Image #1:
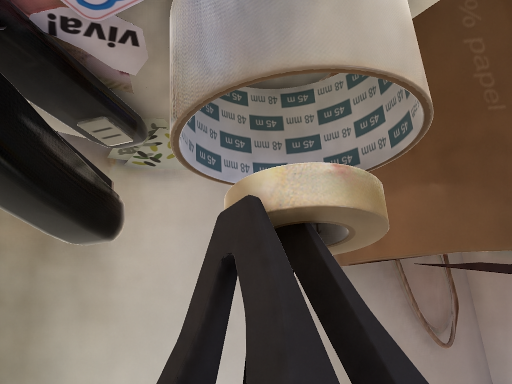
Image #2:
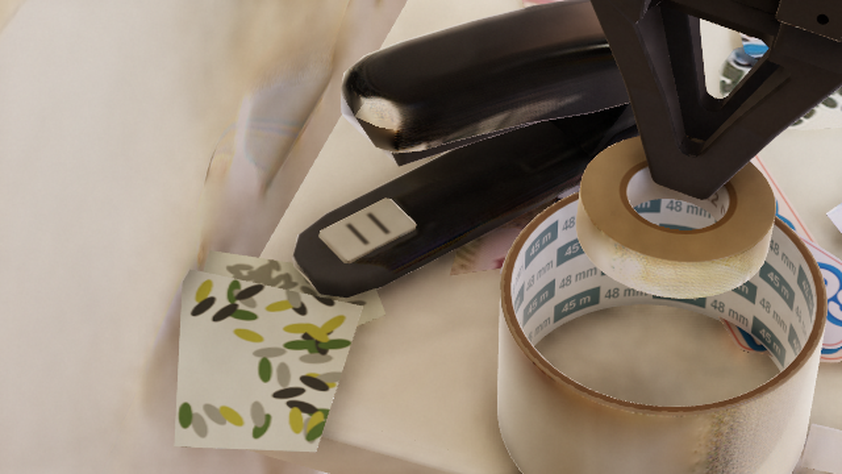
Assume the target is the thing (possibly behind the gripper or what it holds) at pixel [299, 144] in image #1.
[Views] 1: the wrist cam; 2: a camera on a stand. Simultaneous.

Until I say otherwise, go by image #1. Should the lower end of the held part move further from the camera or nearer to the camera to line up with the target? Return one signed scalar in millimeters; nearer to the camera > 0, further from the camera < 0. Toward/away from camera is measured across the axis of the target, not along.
-1.6
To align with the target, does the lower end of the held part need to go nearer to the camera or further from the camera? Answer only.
further
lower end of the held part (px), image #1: (302,198)
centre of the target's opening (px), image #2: (663,289)
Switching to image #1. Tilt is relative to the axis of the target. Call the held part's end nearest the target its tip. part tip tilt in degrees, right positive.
2
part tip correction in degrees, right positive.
-2
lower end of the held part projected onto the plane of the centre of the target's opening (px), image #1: (296,143)
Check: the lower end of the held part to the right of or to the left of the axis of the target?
left
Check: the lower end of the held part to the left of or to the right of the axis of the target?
left
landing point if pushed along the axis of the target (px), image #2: (666,285)
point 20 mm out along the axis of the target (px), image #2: (668,233)
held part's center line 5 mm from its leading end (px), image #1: (303,213)
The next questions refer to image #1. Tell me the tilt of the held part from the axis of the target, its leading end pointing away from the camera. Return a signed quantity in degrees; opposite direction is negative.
4
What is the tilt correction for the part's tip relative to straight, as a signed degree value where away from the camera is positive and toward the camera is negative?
-4°
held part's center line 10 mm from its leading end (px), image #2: (677,202)
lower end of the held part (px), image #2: (672,233)
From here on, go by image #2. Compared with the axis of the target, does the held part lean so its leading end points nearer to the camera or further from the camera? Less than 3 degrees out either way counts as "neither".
nearer
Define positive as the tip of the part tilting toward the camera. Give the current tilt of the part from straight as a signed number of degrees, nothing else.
4
